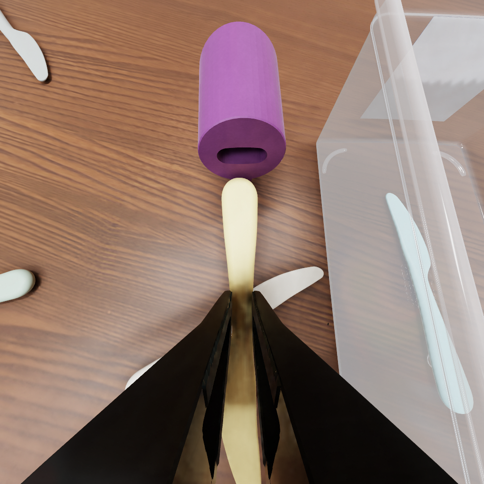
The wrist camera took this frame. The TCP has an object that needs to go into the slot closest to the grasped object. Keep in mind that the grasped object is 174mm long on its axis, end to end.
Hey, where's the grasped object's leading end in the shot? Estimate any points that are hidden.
(239,178)

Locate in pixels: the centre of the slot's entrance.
(242,156)

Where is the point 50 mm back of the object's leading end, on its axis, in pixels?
(241,258)

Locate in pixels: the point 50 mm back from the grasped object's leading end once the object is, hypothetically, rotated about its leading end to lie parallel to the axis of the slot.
(242,257)

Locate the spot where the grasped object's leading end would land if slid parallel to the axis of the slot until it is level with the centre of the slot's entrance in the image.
(238,175)

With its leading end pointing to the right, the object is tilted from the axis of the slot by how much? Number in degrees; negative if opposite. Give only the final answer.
1

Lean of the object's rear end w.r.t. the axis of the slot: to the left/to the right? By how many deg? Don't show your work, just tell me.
Left, 1°

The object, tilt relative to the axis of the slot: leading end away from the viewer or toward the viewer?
Toward

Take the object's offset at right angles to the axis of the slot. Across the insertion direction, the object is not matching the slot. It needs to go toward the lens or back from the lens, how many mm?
Toward the lens, 17.3 mm.

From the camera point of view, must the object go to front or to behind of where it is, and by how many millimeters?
To front, 17.3 mm
